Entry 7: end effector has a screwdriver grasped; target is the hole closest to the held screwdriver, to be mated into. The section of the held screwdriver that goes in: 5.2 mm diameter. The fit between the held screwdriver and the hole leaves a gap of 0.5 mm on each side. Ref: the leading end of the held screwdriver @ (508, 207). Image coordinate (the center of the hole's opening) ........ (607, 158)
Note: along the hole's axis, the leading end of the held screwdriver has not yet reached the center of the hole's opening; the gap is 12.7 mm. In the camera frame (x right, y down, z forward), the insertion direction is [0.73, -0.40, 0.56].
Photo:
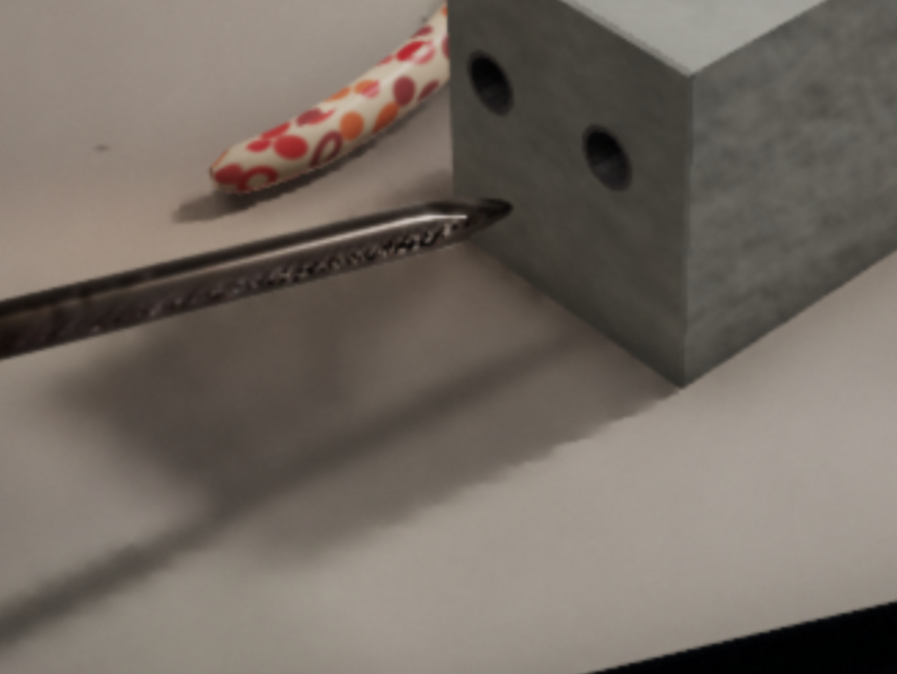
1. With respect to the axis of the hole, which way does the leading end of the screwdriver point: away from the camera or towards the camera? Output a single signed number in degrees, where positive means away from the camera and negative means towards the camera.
5
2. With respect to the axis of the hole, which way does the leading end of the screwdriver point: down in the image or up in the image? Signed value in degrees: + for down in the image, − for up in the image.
13
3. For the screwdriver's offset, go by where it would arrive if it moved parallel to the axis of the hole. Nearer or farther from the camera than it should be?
farther
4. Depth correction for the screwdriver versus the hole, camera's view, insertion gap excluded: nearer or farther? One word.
nearer
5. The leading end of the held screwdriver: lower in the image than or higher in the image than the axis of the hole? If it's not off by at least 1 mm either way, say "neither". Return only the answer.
neither
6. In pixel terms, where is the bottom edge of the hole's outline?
(621, 184)
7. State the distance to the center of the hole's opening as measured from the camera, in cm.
26.7 cm
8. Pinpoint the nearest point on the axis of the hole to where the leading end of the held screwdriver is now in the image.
(515, 210)
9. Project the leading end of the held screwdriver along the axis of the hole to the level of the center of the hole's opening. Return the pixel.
(600, 155)
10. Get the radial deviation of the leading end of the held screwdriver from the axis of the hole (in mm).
1.0
